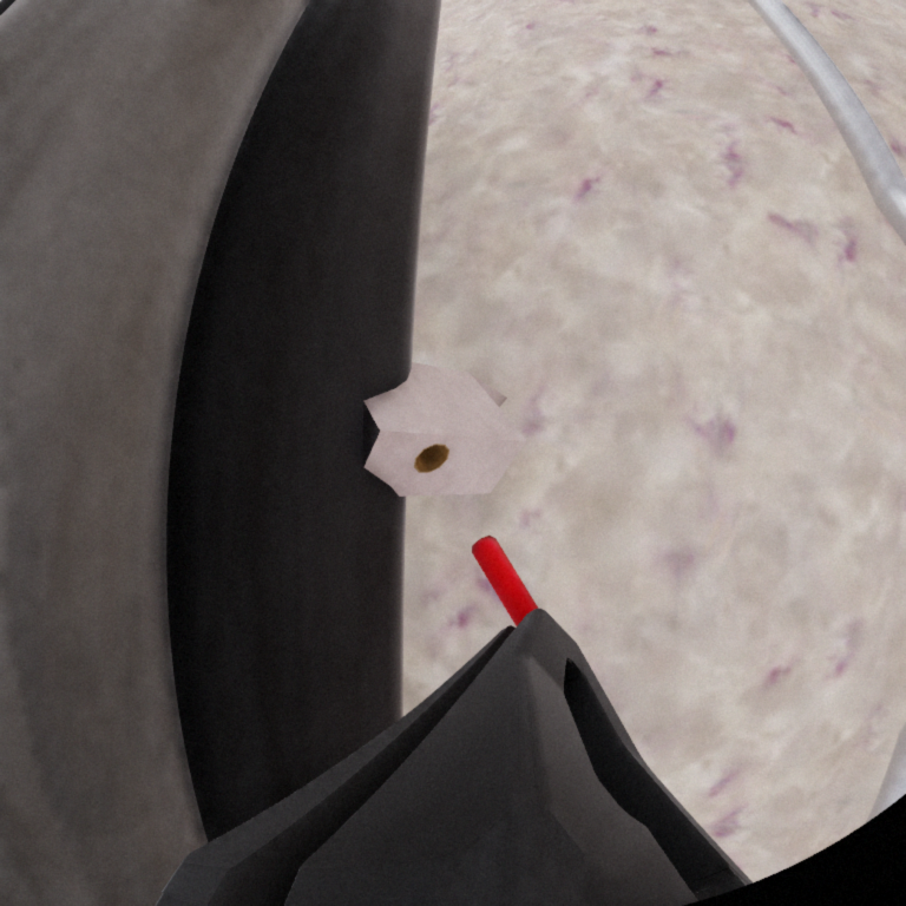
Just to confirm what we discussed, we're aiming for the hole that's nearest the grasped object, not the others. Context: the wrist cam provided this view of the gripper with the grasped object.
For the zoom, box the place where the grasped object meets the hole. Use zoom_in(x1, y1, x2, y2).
zoom_in(360, 380, 600, 620)
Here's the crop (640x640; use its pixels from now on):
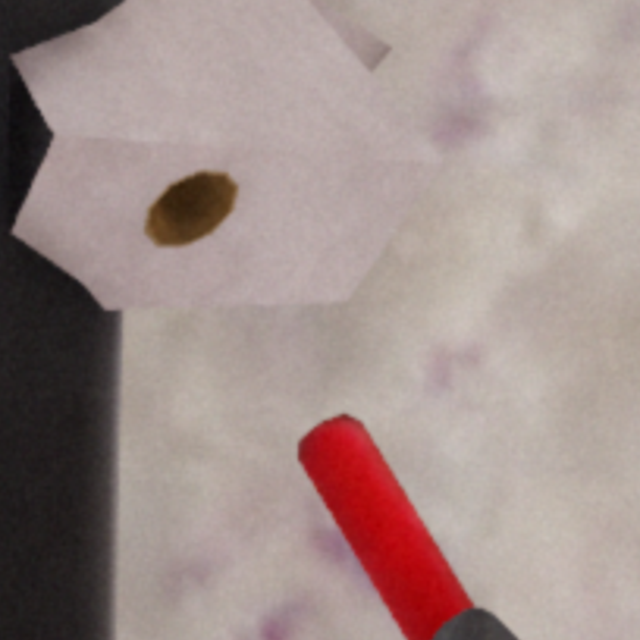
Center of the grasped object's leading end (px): [319, 422]
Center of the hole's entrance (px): [191, 209]
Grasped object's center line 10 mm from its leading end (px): [381, 524]
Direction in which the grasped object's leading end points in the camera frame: [-0.50, -0.82, 0.29]
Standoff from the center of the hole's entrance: 23.7 mm
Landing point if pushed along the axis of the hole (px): [197, 228]
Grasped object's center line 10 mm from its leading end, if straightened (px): [380, 517]

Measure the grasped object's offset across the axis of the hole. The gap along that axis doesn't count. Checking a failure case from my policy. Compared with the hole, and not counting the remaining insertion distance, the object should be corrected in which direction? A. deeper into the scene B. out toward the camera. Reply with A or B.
B

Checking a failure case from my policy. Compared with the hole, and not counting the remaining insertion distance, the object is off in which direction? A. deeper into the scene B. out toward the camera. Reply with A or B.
A

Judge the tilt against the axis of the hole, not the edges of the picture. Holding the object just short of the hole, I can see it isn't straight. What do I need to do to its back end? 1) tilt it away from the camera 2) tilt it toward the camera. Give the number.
2

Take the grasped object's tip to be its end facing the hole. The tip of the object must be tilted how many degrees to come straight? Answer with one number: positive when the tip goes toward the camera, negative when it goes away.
-19°
